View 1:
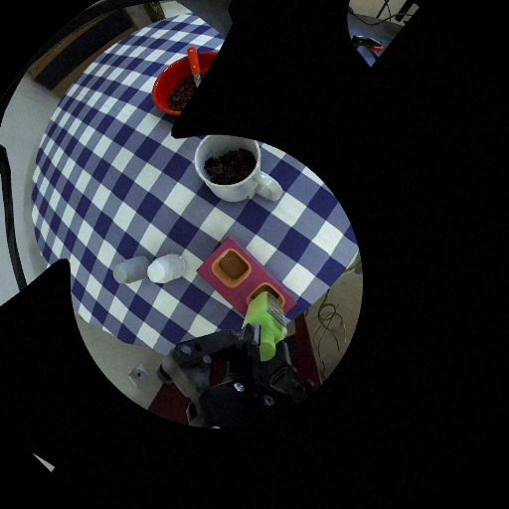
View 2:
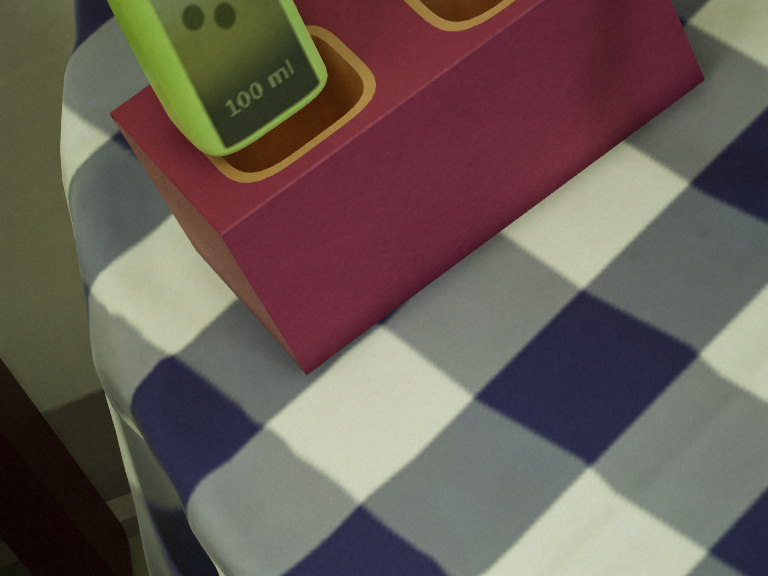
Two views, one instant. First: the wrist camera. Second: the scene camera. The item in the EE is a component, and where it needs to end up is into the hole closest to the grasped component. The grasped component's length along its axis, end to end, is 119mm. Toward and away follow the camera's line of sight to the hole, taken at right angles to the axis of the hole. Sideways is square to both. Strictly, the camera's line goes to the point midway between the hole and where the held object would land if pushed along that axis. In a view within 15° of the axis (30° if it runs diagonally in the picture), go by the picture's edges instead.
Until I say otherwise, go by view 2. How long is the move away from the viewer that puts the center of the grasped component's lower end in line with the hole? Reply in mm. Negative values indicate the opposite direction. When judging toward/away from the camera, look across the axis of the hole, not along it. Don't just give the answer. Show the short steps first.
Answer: View 2: leading end at [248, 95], hole at [278, 102]
View 1: leading end at [265, 307], hole at [265, 301]
Let g be the gap along the axis, d the offset away from view 2's camera, and s the offset to the right in view 2
s ≈ -5.9 mm
In view 2 it looks 5.3 mm out along the axis: 0.77 g + 0.63 d = 5.3
In view 1 it looks -1.6 mm across the axis (right is positive): -0.89 d - 0.45 s = -1.6
Solving: g = 3.0 mm, d = 4.8 mm
Answer: -4.8
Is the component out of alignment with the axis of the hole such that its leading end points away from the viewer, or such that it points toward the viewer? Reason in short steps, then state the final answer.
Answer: If it were straight, the component would be seen about 51° from end-on
It's seen about 55° from end-on
Its back end leans 55 - 51 = 4° away from the viewer, so its leading end points toward the viewer
Answer: toward
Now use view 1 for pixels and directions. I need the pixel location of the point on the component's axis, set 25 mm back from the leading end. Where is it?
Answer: [265, 313]
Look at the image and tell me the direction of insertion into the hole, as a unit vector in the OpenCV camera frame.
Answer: [0.00, -0.09, 1.00]
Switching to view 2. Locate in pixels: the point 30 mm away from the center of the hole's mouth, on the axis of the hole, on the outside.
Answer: [232, 22]
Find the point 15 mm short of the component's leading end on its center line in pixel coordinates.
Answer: [225, 54]
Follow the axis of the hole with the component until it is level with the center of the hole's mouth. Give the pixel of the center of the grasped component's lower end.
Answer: [253, 103]
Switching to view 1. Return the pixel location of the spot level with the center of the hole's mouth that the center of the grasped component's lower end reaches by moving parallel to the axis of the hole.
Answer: [265, 306]
